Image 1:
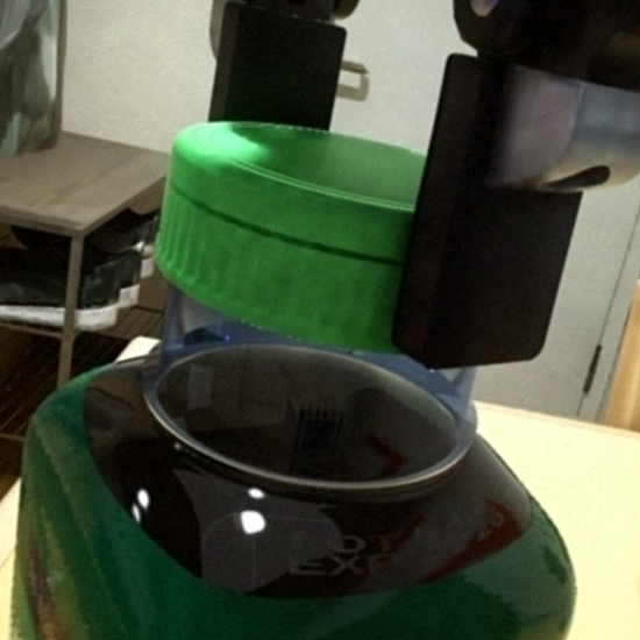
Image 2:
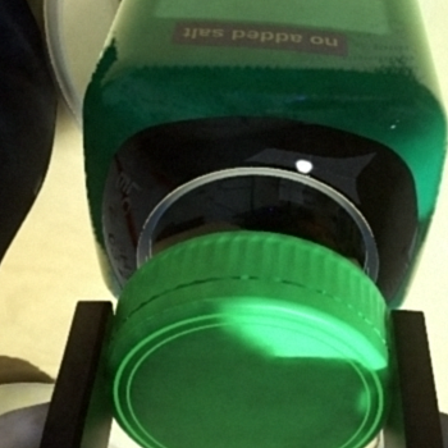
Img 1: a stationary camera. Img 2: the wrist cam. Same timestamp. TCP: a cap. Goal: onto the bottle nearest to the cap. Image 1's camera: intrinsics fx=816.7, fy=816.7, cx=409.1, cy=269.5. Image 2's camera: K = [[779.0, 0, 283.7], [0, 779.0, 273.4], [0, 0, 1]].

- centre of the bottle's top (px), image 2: (257, 272)
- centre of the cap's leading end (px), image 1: (342, 276)
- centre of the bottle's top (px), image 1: (316, 379)
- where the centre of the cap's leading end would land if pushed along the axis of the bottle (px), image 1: (321, 379)
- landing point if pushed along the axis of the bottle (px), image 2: (256, 275)
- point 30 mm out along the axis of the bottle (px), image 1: (350, 208)
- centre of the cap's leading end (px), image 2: (253, 334)

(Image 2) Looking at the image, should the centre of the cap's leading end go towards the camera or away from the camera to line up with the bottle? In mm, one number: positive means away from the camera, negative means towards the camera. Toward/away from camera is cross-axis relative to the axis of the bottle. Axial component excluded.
-1.0

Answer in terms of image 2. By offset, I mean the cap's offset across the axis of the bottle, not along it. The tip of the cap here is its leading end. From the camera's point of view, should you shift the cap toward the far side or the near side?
The near side

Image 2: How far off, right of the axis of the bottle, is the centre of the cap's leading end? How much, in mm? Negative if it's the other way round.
-0.1

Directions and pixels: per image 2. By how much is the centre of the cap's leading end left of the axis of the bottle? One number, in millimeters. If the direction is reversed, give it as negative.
0.1
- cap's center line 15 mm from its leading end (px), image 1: (361, 187)
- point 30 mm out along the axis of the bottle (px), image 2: (251, 373)
